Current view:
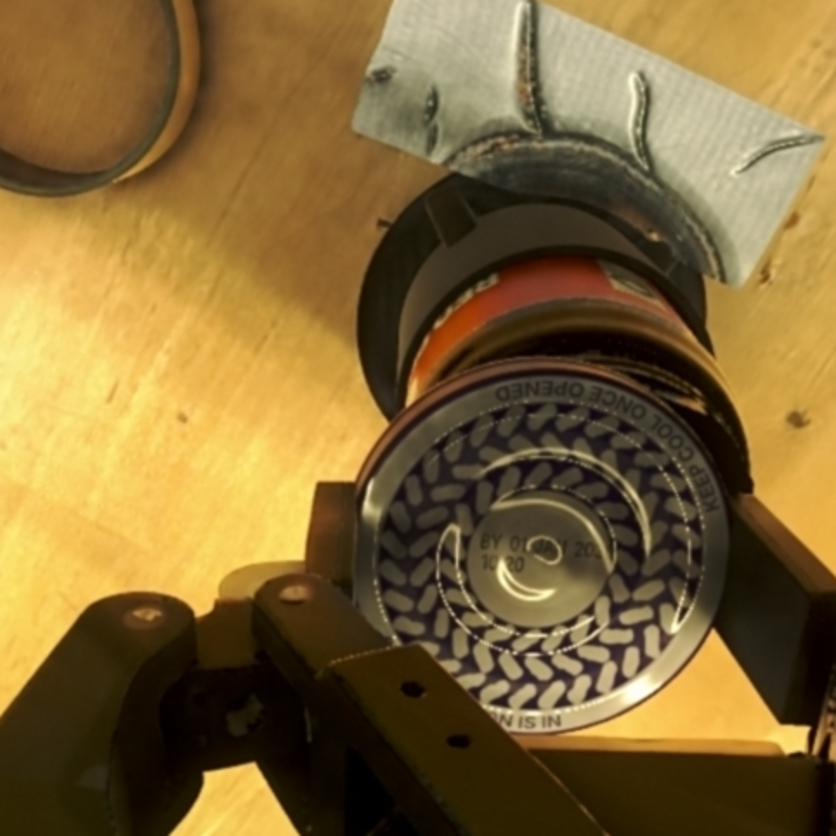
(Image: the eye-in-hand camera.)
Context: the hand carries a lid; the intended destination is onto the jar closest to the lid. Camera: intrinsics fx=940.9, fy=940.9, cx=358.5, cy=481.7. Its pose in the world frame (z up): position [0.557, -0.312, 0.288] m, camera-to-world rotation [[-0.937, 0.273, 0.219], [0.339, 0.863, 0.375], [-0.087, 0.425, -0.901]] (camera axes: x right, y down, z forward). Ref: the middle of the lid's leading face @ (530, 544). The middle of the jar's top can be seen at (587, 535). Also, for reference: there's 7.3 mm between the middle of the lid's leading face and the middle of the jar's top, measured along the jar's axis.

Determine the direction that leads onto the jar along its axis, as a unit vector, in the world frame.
[0.00, 0.00, -1.00]
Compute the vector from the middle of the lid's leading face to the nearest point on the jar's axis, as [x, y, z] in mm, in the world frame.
[-9.8, 5.3, 0.0]
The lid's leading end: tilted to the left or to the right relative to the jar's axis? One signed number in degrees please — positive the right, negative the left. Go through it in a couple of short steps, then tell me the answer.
Leading end at (530, 544)
10 mm back along its center line: (540, 563)
If it were straight, that would be at (534, 574)
The difference has a component of 8.0 px to the right
At about 6.13 px/mm, that's 8.0 / 6.13 = 1.3 mm
Its rear end leans asin(1.3 / 10) = 7° that way, so its leading end points to the left
Answer: -7
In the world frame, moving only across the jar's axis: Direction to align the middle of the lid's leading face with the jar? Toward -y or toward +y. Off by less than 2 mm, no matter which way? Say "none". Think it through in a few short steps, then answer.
Move to the right ≈ 10.2 mm, along [-1.00, 0.07, 0.00]
Move further from the camera ≈ 4.6 mm, along [0.07, 1.00, 0.00]
y: 10.2 × 0.07 + 4.6 × 1.0 = 5.3 mm
Answer: +y
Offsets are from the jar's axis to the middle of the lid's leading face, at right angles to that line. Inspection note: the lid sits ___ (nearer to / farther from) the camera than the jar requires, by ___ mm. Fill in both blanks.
Nearer to, 4.6 mm
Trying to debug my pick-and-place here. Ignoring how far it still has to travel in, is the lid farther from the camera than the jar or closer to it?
Closer
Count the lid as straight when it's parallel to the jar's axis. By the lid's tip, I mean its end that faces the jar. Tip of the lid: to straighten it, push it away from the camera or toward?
Toward
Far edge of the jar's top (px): (614, 667)
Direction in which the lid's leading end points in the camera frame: [0.00, -0.25, 0.97]
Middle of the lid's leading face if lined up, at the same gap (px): (593, 555)
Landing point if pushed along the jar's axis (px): (527, 525)
